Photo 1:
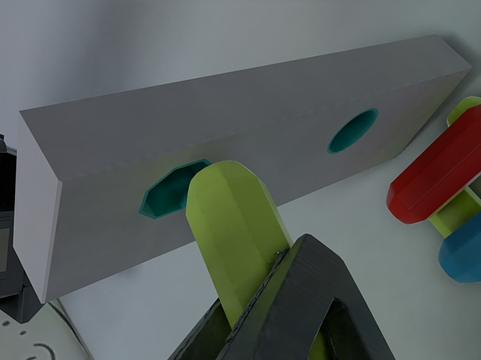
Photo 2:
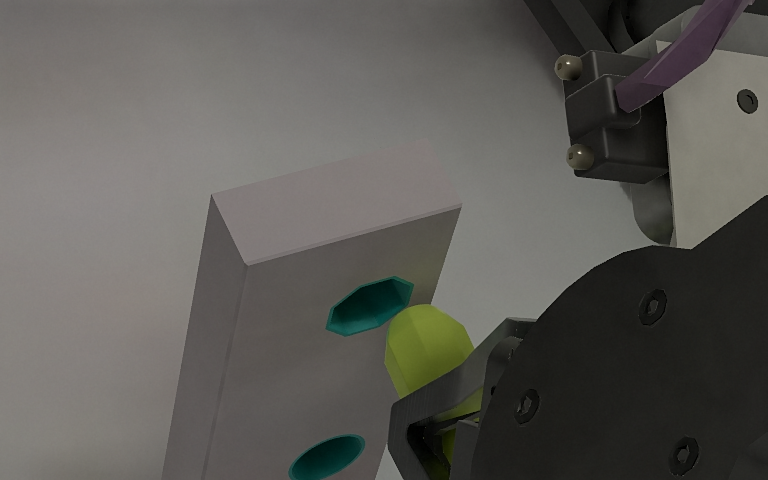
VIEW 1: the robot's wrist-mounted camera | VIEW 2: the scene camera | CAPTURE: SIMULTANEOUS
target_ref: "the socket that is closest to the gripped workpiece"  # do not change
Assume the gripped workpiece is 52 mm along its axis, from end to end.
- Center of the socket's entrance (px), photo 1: (178, 190)
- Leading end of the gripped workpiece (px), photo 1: (215, 175)
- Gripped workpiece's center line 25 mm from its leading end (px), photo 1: (257, 270)
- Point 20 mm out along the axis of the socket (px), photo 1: (222, 253)
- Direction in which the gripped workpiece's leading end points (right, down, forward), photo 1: [-0.39, -0.84, 0.38]
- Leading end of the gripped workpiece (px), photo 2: (414, 322)
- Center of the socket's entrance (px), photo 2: (369, 306)
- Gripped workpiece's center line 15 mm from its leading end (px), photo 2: (436, 370)
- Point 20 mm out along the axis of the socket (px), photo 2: (405, 377)
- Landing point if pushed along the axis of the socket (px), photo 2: (405, 306)
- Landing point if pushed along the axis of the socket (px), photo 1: (204, 160)

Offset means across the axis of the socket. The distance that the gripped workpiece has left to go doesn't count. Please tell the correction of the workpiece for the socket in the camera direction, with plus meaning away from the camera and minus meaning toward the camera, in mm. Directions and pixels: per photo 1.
+5.6 mm

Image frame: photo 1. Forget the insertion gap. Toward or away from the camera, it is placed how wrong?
Too much toward the camera

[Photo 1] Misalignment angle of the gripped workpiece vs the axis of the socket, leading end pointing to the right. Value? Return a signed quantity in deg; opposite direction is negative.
11

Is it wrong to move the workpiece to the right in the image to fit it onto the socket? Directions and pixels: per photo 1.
Yes

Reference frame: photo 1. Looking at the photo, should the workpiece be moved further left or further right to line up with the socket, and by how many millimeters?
Further left, 9.3 mm

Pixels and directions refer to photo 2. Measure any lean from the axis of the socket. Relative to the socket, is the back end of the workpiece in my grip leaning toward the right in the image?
No

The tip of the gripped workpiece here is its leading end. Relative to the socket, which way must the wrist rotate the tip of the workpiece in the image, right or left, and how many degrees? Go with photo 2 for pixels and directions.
Left, 2 degrees
